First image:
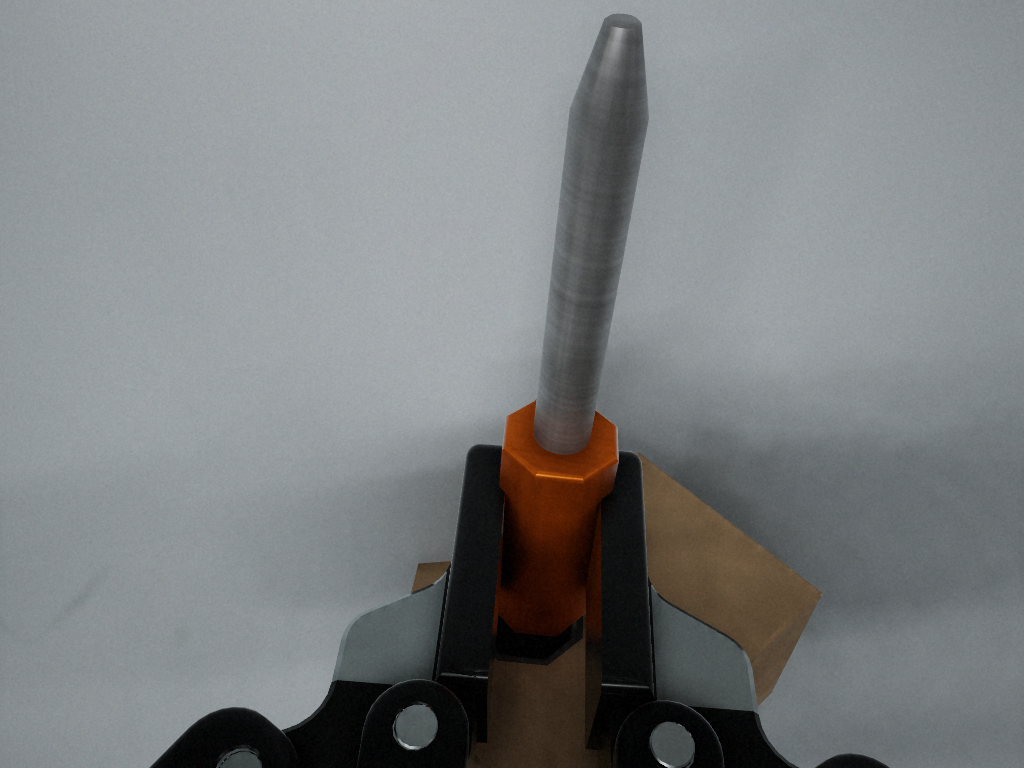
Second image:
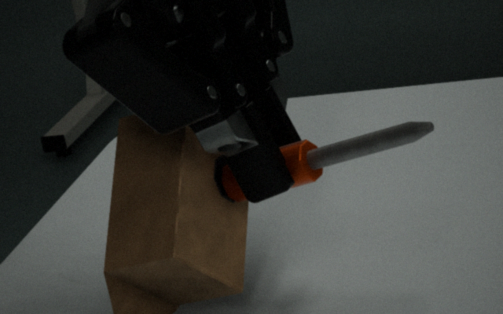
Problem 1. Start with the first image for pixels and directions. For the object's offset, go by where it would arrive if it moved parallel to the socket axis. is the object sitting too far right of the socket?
yes
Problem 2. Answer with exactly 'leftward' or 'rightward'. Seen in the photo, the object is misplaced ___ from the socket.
rightward
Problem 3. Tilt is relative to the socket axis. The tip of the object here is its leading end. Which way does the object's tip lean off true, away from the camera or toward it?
Away
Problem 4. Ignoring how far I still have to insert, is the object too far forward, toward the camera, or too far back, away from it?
It's too far back.
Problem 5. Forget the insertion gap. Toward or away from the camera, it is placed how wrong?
Too far away from the camera
